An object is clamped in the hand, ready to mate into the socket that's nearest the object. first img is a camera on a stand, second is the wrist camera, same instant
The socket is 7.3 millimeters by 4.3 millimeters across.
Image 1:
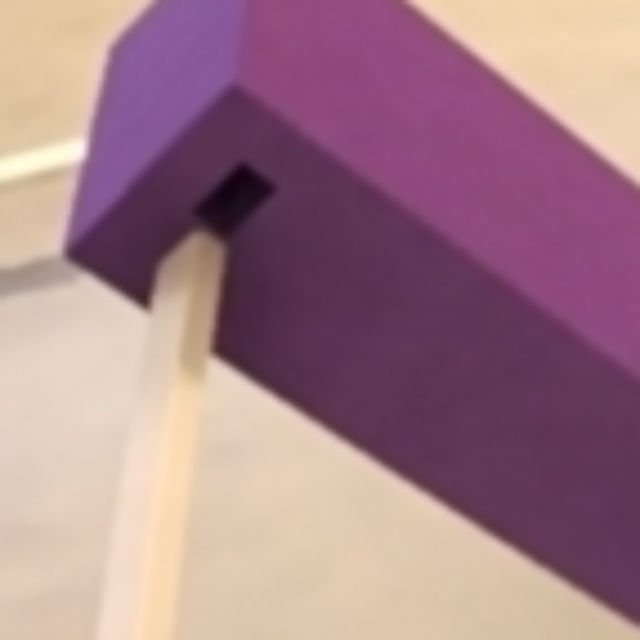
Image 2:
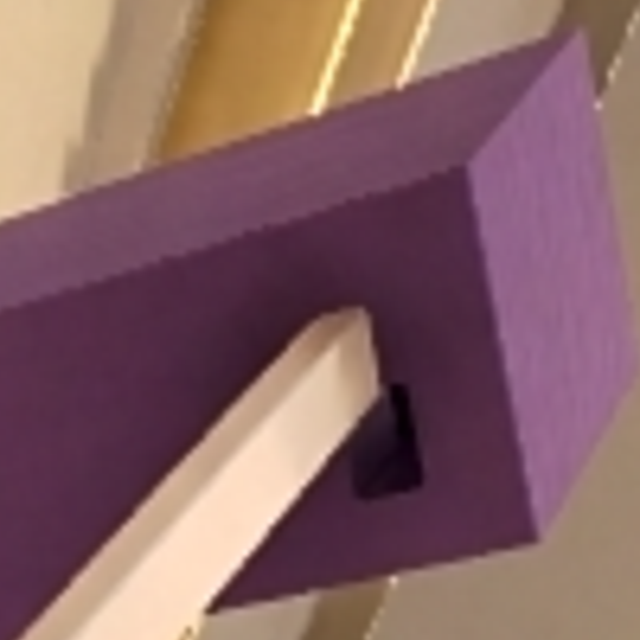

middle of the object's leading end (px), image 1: (192, 257)
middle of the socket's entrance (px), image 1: (234, 199)
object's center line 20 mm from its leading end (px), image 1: (168, 411)
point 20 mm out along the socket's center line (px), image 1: (216, 350)
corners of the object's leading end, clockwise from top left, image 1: (157, 266), (199, 227), (227, 247), (185, 286)
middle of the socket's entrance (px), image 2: (380, 443)
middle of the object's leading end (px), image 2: (346, 357)
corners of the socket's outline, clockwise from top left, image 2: (334, 399), (405, 380), (427, 487), (356, 503)
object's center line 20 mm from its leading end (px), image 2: (262, 461)
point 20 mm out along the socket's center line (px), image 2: (299, 555)
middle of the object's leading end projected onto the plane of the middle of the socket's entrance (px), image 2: (351, 350)
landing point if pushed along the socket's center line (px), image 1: (193, 247)

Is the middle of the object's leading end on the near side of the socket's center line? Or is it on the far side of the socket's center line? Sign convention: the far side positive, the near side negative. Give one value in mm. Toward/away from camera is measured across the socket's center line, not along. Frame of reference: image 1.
6

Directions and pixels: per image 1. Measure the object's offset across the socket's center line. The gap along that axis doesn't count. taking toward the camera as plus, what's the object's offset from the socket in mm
-6 mm

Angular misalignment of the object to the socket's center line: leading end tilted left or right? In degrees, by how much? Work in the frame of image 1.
1° right

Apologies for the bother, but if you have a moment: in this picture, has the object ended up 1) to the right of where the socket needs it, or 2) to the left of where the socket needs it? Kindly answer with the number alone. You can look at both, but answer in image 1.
2

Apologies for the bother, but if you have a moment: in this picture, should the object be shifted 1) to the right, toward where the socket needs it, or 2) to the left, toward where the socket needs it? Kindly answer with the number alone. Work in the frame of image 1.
1

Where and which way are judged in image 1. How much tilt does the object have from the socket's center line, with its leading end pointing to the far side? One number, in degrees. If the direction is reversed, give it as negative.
0

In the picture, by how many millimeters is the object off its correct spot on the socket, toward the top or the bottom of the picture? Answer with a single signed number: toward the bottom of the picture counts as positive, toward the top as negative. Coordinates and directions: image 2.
-5 mm

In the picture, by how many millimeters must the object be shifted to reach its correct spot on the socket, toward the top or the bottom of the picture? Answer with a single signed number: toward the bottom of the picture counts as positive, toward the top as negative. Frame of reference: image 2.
+5 mm
